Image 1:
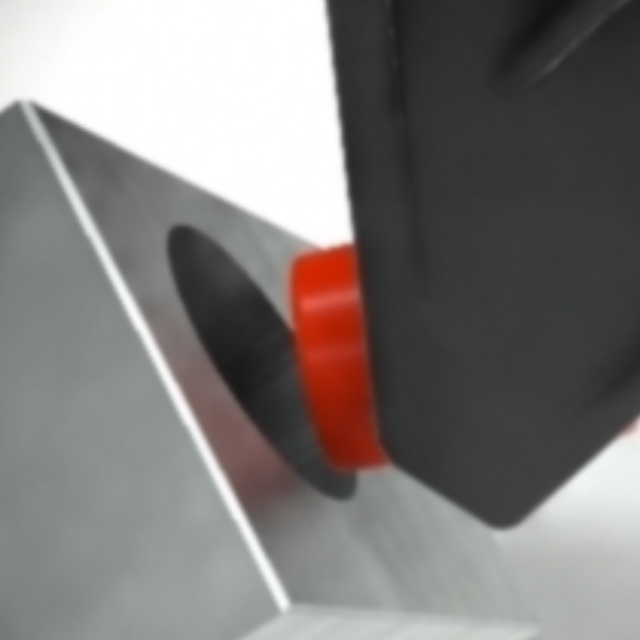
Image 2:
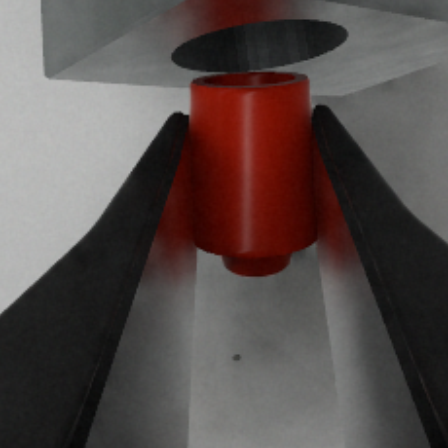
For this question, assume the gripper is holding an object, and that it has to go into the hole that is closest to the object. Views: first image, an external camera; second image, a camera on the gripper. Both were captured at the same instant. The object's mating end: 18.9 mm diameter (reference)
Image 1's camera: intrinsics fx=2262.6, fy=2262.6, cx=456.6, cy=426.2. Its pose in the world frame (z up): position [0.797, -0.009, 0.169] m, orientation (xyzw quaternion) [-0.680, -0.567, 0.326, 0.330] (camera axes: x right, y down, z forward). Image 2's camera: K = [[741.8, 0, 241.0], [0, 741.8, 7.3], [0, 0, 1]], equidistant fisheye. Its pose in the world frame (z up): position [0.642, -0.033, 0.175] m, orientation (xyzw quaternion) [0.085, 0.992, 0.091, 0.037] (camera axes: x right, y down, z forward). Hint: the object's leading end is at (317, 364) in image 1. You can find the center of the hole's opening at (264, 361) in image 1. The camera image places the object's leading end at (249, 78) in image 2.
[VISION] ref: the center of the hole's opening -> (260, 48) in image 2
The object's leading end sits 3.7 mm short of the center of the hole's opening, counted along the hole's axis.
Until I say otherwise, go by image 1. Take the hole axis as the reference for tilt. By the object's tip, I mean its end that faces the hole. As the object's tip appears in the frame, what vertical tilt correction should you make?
Tip tilted down
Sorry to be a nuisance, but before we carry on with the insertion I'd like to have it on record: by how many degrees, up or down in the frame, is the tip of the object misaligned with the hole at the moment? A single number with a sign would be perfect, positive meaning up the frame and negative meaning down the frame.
+21°
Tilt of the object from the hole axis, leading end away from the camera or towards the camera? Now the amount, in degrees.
4° towards
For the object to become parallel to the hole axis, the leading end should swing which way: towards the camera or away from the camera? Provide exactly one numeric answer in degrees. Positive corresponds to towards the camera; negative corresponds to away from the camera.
-4
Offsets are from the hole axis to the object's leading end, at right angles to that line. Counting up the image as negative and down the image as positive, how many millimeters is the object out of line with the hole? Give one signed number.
+2.3 mm
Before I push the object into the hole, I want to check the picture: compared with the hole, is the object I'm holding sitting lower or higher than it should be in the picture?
lower
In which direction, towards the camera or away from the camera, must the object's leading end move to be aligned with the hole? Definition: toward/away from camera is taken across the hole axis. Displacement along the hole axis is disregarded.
Away
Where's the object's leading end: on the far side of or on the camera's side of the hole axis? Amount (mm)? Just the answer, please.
1.1 mm to the camera's side
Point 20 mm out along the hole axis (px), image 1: (481, 223)
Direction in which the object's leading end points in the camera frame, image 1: [-0.98, 0.18, 0.11]
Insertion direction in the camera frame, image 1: [-0.83, 0.52, 0.20]
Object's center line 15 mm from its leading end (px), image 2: (253, 181)
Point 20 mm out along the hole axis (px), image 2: (279, 191)
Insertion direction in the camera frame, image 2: [-0.13, -0.94, 0.32]
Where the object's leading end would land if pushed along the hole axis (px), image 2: (246, 53)
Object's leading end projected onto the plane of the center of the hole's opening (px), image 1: (278, 389)
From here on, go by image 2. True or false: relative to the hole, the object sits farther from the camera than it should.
True
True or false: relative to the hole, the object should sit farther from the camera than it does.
False
